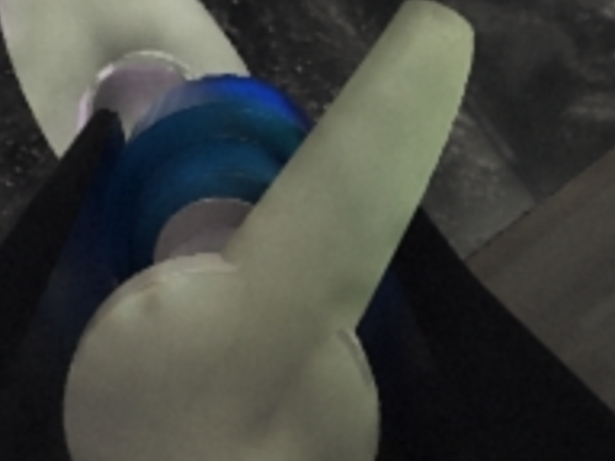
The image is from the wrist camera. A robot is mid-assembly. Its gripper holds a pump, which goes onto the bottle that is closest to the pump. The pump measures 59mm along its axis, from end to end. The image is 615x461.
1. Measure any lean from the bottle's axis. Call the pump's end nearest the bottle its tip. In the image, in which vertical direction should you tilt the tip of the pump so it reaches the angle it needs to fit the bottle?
Down
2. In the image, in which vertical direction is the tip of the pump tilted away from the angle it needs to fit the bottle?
Up
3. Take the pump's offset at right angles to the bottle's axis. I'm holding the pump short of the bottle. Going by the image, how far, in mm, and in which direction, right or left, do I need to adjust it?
13.4 mm, left
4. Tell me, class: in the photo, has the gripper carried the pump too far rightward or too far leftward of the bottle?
It has carried it too far rightward.
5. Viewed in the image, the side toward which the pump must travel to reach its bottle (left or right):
Left
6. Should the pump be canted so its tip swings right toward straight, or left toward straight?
Left
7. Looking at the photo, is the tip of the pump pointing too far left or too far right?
It's pointing too far right.
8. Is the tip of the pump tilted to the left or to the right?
The tip is tilted to the right.
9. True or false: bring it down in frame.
False
